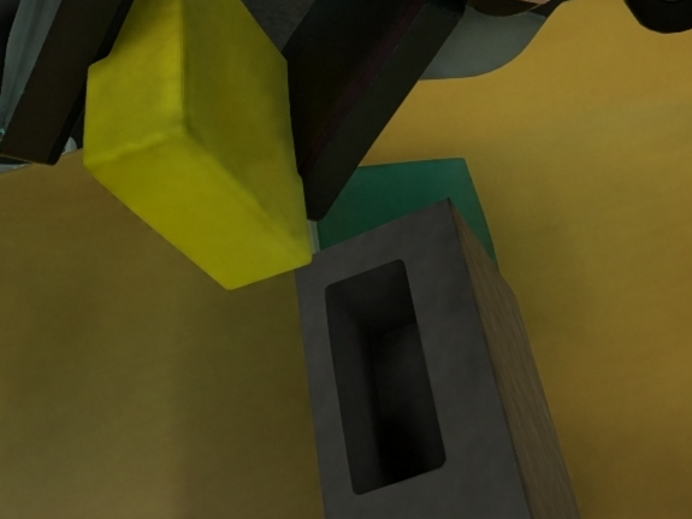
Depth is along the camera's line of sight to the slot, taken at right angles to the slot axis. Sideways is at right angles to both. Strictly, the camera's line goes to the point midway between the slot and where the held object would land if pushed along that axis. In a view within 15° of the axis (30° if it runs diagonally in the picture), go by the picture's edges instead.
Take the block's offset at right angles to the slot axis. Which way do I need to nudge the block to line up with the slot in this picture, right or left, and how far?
Left, 5.4 mm
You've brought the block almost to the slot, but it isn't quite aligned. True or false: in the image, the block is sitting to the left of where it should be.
False
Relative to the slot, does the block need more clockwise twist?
No.
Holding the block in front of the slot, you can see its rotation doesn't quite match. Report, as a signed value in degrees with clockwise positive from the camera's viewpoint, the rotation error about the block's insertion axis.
+2 degrees
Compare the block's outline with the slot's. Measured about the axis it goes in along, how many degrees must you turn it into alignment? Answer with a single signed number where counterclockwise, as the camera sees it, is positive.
+2 degrees
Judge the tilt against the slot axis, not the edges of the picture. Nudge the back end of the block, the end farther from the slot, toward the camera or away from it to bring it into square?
Away from it
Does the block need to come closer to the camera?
Yes.
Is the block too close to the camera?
No.
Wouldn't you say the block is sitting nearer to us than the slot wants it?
No
